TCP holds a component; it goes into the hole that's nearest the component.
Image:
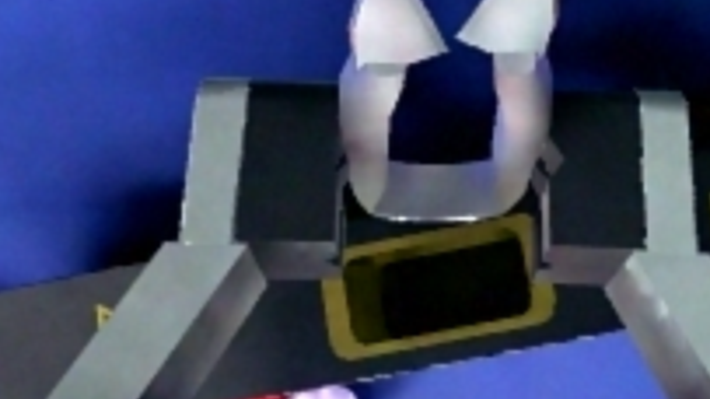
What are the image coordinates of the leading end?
[436, 193]
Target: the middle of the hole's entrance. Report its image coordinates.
[436, 286]
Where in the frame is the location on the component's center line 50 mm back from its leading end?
[445, 106]
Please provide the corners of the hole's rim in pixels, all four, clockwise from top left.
[340, 260], [518, 225], [534, 313], [353, 348]
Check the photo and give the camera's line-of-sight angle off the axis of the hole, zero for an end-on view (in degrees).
10 degrees
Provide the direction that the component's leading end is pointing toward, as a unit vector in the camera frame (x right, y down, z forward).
[-0.08, 0.31, 0.95]
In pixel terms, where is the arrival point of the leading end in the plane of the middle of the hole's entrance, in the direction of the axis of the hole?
[442, 196]
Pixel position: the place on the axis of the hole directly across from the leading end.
[429, 286]
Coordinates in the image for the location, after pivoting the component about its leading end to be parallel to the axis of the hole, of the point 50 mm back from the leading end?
[352, 150]
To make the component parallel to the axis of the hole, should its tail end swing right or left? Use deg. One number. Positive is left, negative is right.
11
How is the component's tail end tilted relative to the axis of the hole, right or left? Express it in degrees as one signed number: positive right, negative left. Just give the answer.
11
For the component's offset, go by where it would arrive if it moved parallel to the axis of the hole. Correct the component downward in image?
Yes
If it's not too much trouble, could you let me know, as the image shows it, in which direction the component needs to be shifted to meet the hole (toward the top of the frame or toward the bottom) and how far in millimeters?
Toward the bottom of the frame, 12.8 mm
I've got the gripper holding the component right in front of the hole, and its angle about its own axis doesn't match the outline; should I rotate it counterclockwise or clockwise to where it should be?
Rotate it 9° counterclockwise.
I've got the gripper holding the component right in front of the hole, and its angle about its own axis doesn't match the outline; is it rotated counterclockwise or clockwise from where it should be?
It's rotated 9° clockwise from where it should be.
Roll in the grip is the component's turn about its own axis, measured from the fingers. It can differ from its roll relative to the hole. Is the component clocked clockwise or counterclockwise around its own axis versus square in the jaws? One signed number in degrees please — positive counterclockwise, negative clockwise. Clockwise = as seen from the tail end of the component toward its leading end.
2
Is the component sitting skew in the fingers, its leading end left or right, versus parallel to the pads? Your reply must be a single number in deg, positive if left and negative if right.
0
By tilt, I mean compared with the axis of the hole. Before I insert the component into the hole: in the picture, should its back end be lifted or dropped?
Dropped
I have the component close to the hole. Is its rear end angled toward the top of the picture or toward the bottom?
Top
